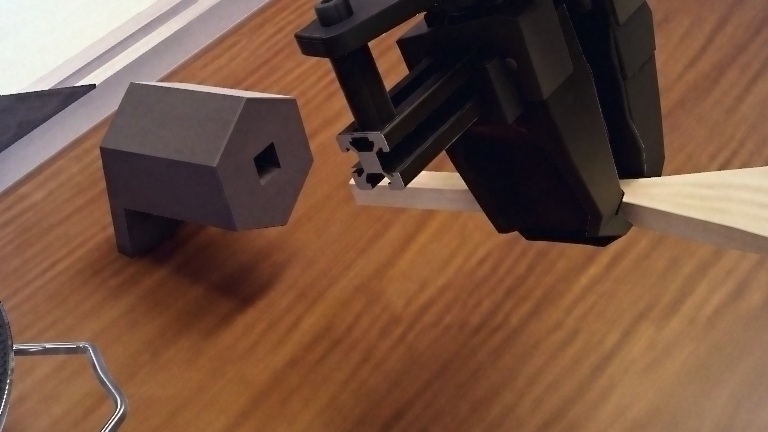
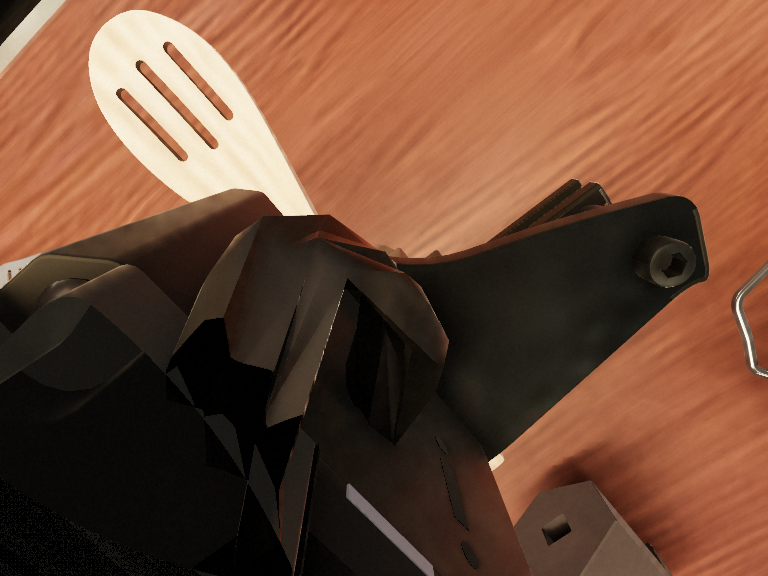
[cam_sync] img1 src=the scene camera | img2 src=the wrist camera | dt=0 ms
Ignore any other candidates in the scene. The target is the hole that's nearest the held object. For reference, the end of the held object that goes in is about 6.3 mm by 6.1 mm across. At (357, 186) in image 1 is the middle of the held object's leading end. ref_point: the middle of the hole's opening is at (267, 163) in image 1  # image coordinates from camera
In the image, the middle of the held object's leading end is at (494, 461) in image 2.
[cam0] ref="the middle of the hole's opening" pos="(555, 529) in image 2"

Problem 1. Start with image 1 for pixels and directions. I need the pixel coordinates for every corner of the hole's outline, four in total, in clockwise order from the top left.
(252, 158), (272, 141), (281, 168), (261, 185)
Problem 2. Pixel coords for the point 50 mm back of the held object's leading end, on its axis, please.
(547, 193)
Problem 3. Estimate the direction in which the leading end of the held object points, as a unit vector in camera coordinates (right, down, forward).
[-0.78, -0.04, 0.63]
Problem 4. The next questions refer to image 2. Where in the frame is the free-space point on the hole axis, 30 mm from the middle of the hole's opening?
(488, 450)
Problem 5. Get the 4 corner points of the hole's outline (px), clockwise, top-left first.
(540, 527), (563, 513), (571, 531), (548, 546)
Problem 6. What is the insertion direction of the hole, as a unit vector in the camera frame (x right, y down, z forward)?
[0.64, 0.76, 0.08]
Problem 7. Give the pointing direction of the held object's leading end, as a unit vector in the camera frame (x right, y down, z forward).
[0.64, 0.74, 0.21]
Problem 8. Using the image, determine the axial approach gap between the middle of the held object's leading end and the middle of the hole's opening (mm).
24.7 mm
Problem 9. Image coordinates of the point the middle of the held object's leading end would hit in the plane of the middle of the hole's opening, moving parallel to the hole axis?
(548, 524)
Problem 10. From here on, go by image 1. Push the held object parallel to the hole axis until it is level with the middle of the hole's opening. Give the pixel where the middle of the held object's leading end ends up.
(274, 172)
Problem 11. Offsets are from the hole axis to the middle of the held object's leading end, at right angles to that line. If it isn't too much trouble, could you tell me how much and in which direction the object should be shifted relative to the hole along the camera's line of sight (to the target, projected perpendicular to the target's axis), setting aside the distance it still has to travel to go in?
3.2 mm toward the camera
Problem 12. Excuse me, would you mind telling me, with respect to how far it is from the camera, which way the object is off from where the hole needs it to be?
Too far from the camera
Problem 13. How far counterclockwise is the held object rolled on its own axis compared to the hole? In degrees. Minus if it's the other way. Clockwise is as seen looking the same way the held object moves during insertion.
1
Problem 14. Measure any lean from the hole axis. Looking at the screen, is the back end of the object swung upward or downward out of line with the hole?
upward
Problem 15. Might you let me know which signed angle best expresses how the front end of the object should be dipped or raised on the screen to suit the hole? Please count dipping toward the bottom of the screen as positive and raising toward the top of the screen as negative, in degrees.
-6°
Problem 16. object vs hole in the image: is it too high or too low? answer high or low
low
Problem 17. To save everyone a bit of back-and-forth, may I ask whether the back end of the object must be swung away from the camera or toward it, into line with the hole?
Away
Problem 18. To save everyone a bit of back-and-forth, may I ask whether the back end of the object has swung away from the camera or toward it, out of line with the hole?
Toward
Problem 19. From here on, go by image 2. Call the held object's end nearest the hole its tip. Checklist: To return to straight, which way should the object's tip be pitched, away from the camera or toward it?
The tip should be pitched 8° toward the camera.
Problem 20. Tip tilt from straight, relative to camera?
8° away from the camera.
